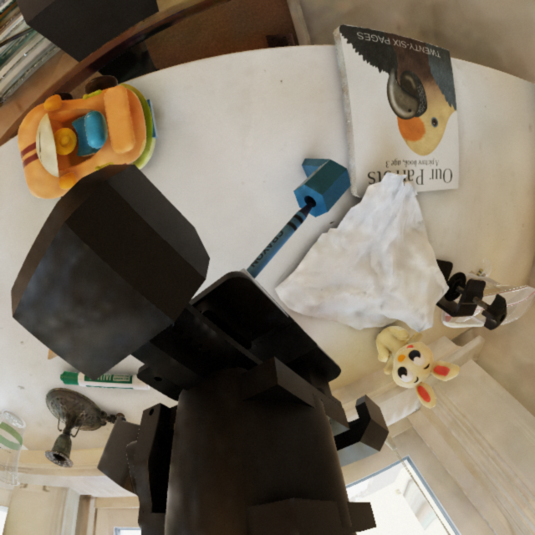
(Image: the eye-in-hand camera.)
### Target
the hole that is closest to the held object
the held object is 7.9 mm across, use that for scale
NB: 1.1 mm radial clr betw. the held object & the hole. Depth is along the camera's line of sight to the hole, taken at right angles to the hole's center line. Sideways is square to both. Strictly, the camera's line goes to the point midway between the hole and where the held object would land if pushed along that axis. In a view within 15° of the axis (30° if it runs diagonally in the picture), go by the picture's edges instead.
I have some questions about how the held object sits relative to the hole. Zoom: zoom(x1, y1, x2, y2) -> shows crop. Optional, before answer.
zoom(260, 160, 360, 260)
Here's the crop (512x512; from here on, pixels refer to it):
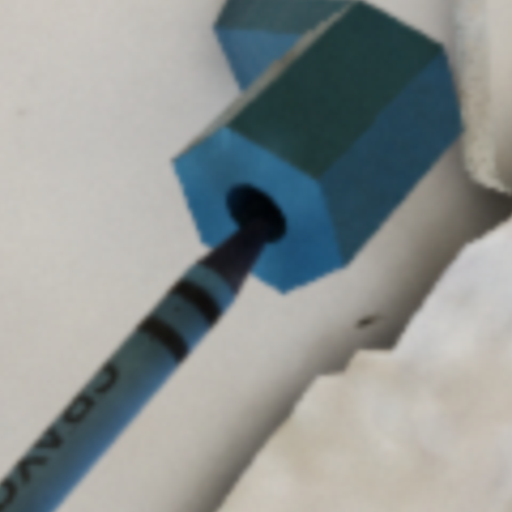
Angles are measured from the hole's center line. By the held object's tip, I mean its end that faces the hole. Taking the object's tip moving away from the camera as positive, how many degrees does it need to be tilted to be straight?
9°
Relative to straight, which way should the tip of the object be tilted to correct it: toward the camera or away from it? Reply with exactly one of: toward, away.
away
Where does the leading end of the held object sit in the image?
(263, 225)
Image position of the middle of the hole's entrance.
(255, 213)
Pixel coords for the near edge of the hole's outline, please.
(271, 197)
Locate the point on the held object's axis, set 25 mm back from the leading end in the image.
(156, 348)
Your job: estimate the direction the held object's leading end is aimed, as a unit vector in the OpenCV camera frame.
[0.63, -0.74, 0.23]
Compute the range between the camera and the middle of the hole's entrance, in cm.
20.0 cm
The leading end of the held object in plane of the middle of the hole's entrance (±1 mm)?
Yes
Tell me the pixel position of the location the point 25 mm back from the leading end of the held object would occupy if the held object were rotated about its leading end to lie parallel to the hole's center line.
(160, 335)
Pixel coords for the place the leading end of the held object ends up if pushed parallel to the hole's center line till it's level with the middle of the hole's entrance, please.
(265, 223)
